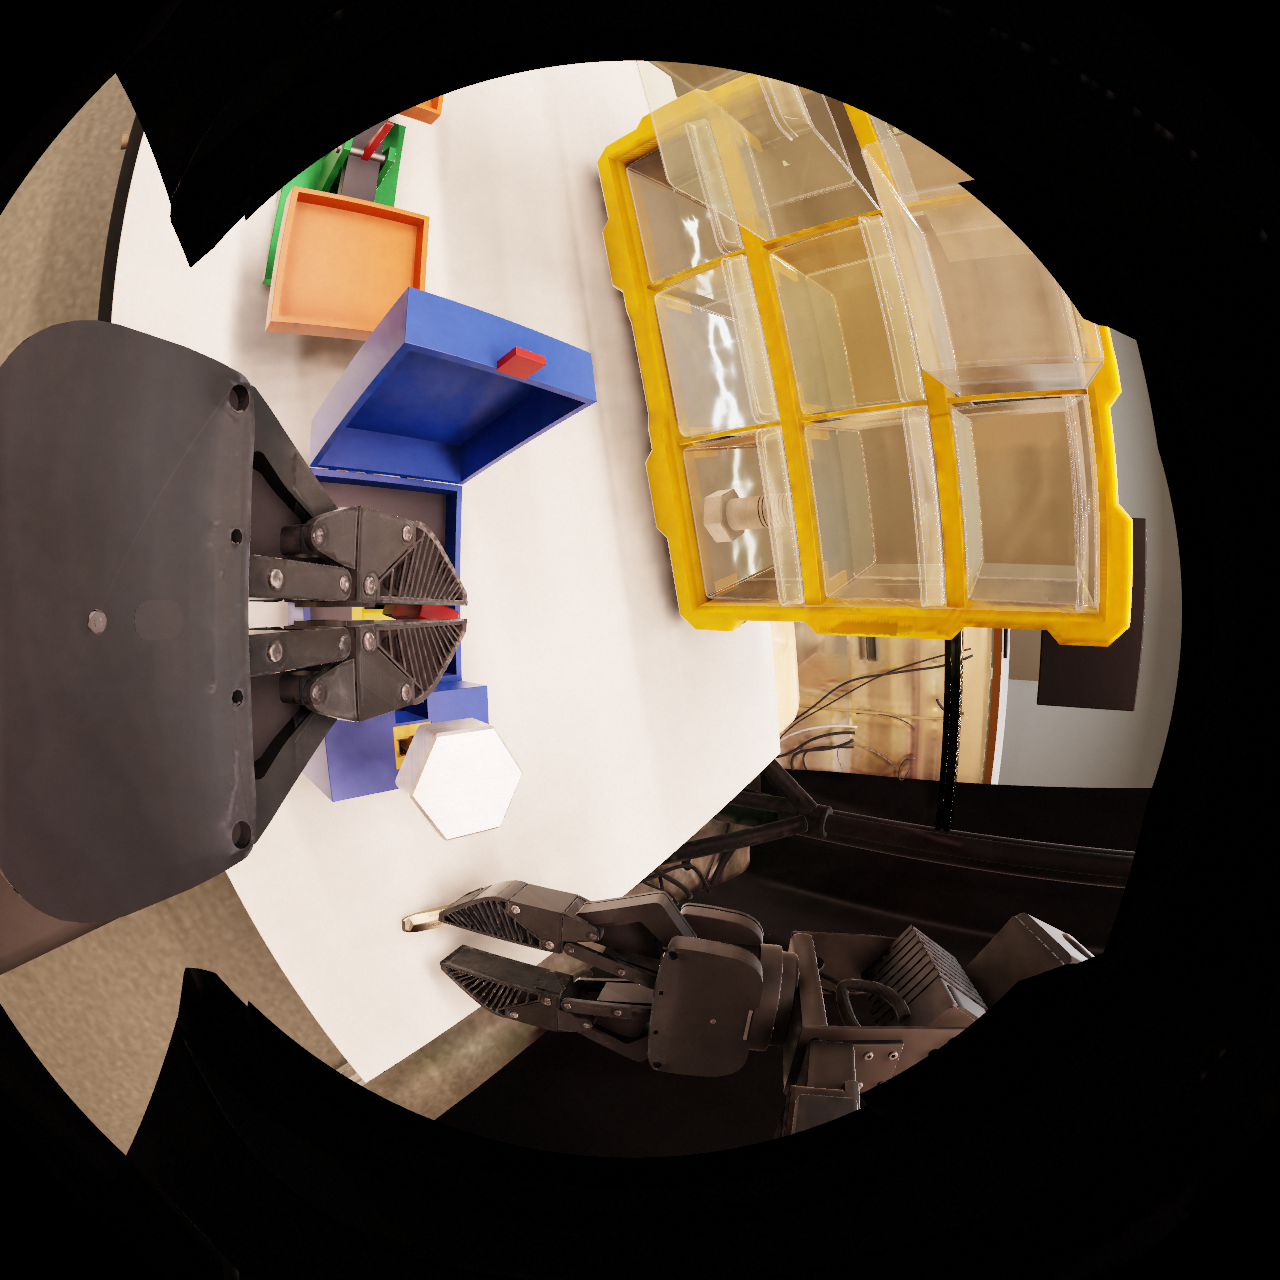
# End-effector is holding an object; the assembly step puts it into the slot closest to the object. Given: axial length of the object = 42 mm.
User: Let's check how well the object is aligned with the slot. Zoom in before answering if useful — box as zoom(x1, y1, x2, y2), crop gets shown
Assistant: zoom(340, 570, 440, 670)
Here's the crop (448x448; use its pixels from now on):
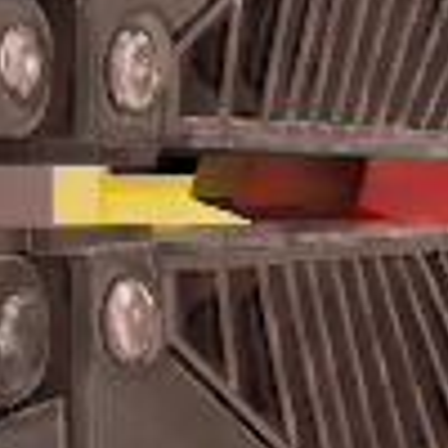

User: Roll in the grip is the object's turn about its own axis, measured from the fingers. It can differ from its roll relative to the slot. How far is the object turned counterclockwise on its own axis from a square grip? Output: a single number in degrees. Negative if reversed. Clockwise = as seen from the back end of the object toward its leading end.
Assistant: -19

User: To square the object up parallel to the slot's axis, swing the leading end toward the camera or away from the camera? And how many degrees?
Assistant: 1° toward

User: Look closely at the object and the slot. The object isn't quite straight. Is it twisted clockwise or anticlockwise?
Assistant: clockwise

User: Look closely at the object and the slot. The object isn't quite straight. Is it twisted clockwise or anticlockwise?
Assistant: clockwise

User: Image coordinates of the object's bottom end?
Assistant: (246, 195)

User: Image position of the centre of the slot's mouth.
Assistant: (171, 146)

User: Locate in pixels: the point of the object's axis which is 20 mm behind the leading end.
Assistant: (333, 197)

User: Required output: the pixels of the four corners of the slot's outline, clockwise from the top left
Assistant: (104, 107), (236, 107), (237, 183), (104, 186)

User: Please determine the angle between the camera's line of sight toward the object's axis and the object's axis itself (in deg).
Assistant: 23

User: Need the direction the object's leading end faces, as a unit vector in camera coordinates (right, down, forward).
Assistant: [-0.75, -0.05, 0.66]

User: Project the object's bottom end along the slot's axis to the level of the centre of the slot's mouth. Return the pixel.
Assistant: (171, 195)

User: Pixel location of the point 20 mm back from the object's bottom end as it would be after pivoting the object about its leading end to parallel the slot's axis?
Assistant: (337, 195)
